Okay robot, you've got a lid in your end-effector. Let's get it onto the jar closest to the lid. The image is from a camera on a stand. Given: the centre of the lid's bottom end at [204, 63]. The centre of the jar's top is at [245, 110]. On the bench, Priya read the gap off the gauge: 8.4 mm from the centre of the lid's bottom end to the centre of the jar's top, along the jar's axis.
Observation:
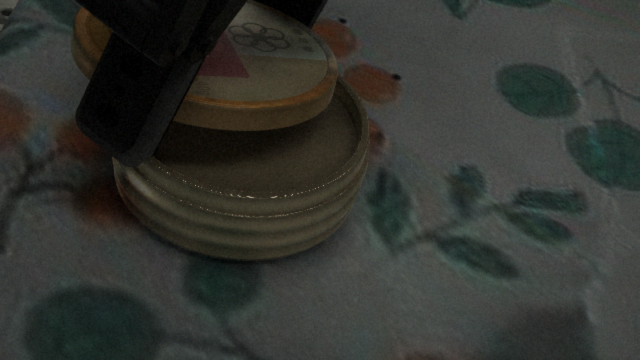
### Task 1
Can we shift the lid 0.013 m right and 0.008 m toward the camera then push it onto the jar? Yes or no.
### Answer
No. Tilt the lid's back end 4° left and 11° toward the camera, pivoting on its leading end. Then make that move, and guide it straight on.
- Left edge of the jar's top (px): [118, 93]
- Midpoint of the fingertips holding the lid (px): [187, 98]
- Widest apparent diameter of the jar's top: 255 px
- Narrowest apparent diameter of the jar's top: 159 px
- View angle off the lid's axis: 64°
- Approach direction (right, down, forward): [-0.16, 0.73, 0.66]
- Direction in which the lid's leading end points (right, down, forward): [-0.22, 0.84, 0.50]
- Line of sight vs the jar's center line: 51°
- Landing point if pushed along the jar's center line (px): [201, 87]
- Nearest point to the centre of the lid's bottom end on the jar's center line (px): [249, 87]
